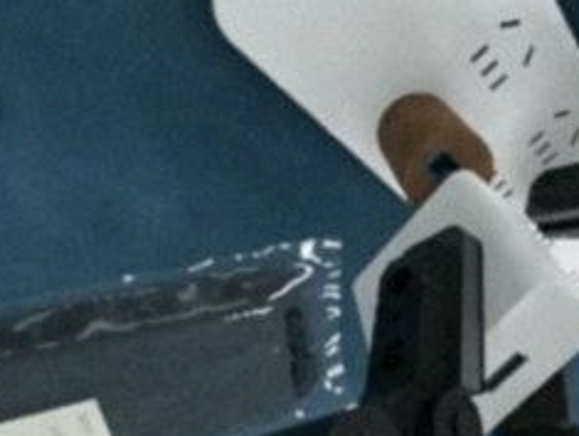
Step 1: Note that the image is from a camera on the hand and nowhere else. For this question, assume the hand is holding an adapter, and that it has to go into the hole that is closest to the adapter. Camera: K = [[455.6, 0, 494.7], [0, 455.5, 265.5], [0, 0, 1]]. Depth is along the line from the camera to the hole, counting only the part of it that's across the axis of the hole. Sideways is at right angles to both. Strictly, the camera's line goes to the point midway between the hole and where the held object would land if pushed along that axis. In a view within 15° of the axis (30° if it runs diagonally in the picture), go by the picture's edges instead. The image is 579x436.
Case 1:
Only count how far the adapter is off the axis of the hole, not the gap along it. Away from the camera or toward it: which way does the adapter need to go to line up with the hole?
toward
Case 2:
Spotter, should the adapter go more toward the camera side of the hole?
Yes
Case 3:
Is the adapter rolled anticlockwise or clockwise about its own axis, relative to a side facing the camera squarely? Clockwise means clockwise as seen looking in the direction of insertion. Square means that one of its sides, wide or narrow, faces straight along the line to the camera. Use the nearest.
anticlockwise
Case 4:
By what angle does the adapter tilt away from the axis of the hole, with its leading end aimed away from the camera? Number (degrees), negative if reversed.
0
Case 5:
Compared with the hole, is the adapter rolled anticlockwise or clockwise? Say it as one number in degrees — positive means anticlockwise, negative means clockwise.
8
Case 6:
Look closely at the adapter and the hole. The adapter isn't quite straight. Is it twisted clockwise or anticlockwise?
anticlockwise
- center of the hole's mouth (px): (450, 176)
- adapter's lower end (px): (454, 186)
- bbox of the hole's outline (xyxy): [424, 150, 474, 200]
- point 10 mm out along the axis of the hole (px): (461, 191)
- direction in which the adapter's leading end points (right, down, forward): [-0.38, -0.60, 0.70]
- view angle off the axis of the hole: 32 degrees
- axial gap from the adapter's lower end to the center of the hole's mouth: 2 mm
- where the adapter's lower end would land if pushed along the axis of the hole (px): (452, 183)
